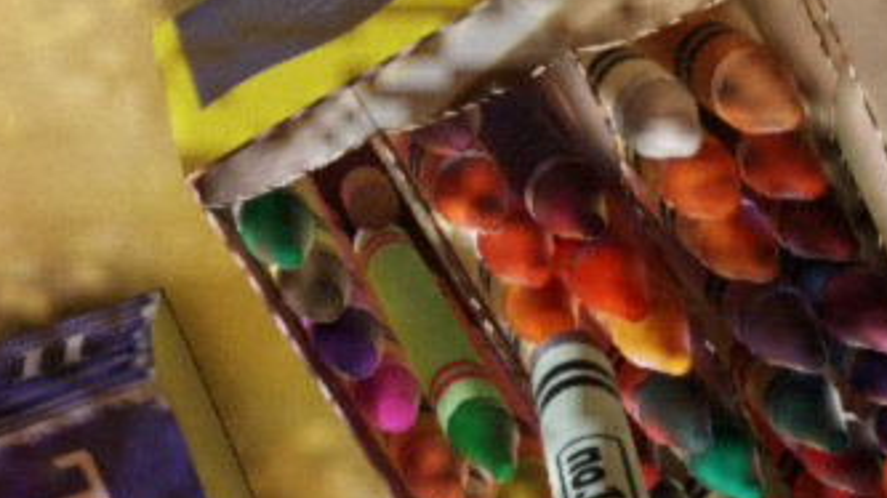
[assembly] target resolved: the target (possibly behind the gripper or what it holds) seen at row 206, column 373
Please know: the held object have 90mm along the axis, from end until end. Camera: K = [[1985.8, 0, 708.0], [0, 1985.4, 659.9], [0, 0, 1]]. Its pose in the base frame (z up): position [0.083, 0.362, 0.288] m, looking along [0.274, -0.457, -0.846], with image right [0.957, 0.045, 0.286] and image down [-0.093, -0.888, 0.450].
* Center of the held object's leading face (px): (569, 365)

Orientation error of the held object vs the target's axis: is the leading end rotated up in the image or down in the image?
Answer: Up

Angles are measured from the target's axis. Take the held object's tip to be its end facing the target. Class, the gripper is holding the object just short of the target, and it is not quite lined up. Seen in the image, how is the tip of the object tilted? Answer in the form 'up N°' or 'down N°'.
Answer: up 3.3°

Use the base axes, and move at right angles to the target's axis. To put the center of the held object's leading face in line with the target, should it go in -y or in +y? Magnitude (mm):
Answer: -y, 9.4 mm

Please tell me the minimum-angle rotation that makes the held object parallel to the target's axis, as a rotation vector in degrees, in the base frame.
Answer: [-4, 8, 0]

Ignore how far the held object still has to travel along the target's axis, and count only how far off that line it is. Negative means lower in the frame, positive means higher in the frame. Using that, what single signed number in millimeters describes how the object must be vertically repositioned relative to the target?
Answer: -9.1 mm

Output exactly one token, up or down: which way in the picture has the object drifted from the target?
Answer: up
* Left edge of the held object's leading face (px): (530, 366)
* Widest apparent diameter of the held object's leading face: 79 px
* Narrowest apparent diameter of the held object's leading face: 73 px

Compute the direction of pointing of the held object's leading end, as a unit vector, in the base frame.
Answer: [0.14, 0.06, -0.99]
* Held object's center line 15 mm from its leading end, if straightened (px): (607, 418)
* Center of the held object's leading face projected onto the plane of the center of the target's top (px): (410, 137)
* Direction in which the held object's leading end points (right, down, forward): [-0.15, -0.51, 0.84]
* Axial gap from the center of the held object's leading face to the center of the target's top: 97.0 mm

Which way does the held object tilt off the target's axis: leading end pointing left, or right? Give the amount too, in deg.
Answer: Right, 8.0 deg

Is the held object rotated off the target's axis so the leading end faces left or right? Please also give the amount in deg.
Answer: Right, 8.0 deg
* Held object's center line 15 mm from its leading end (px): (584, 429)
